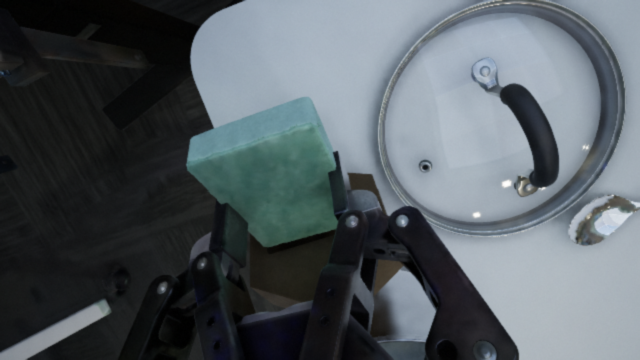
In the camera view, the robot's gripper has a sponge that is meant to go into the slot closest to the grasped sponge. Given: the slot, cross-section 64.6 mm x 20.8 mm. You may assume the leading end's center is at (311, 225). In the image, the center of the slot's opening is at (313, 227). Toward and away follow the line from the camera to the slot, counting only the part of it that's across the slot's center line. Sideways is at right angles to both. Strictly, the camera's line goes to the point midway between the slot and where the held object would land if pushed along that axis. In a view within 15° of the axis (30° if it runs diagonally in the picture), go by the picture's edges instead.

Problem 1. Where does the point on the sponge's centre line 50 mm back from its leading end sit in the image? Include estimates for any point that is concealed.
(277, 175)
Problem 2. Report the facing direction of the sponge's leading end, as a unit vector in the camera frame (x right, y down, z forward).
[0.32, 0.59, 0.74]
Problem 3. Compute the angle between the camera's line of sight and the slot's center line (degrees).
38 degrees
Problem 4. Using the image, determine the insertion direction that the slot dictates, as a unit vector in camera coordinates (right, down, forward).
[0.34, 0.60, 0.72]
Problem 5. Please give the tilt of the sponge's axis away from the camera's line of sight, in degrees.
37 degrees
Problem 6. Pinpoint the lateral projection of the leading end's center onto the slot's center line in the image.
(310, 223)
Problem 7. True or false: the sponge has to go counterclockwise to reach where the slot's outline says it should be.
True.
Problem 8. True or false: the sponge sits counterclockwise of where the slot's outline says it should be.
False.
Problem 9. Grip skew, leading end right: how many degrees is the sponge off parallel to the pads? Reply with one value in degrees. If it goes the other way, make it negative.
0
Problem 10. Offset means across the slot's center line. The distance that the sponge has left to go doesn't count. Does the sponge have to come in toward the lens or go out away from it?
out
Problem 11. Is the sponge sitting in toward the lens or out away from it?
in
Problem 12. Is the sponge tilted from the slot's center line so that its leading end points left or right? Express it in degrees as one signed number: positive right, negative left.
-1
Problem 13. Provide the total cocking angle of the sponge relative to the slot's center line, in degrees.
2 degrees
